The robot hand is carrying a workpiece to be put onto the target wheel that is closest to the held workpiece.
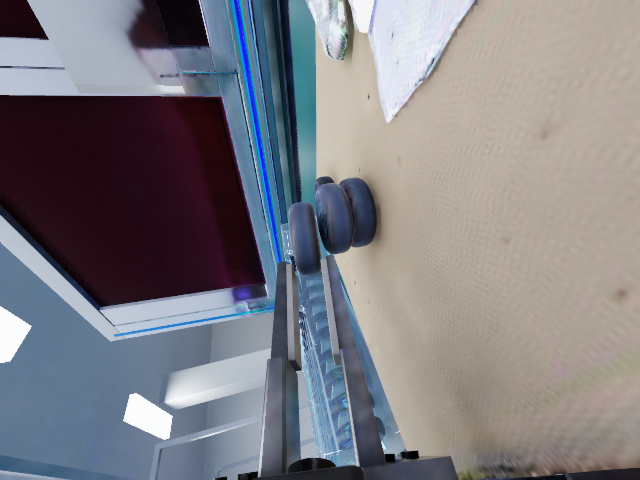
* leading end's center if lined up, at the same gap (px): [314, 222]
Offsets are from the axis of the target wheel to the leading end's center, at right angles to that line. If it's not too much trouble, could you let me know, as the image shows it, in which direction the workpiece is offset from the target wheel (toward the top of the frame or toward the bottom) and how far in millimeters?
Toward the bottom of the frame, 9.3 mm
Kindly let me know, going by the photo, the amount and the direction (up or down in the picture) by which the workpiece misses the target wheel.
Down, 9.3 mm
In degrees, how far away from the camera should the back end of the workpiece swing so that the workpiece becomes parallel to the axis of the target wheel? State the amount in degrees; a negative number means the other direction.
-10
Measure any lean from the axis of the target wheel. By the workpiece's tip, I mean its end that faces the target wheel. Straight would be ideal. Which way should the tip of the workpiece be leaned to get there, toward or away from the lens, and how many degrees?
Away from the lens, 10°
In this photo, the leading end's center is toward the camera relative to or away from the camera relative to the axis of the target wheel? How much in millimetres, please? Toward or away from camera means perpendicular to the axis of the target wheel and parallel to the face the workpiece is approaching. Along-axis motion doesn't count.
Can't tell exactly from this view: probably between 14.0 mm toward and 0.0 mm. A closer look or another angle would help.
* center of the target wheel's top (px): [321, 220]
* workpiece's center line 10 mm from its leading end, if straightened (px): [301, 239]
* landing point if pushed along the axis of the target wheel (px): [325, 235]
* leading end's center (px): [318, 236]
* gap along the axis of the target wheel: 4.4 mm
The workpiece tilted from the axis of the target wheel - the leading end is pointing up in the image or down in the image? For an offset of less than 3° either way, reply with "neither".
neither
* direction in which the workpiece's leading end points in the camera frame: [0.99, -0.15, -0.01]
